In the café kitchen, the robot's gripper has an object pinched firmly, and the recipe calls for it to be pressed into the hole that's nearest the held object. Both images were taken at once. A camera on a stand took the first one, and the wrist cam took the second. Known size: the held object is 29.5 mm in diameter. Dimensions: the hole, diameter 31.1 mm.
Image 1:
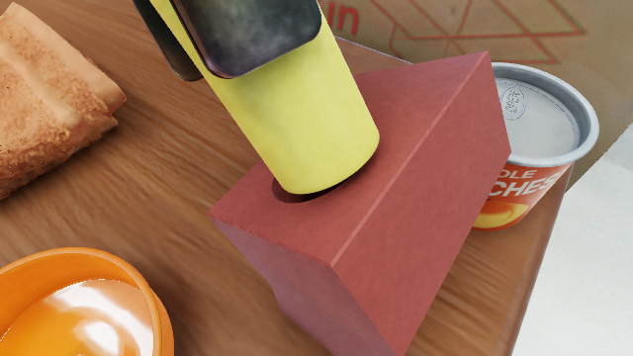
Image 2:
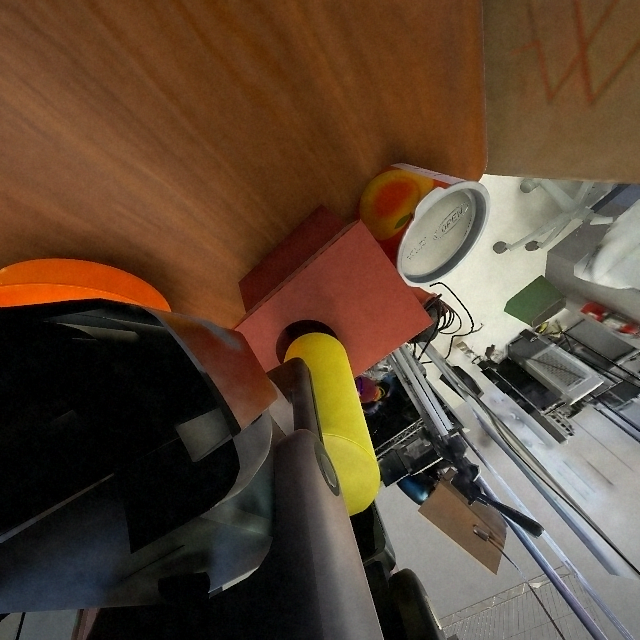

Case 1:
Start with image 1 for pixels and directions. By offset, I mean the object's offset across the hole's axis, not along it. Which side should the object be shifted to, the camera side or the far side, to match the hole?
The far side, 4.8 mm.
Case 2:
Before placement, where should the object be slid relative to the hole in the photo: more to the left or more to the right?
It should be slid more to the left.
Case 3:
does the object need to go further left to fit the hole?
yes
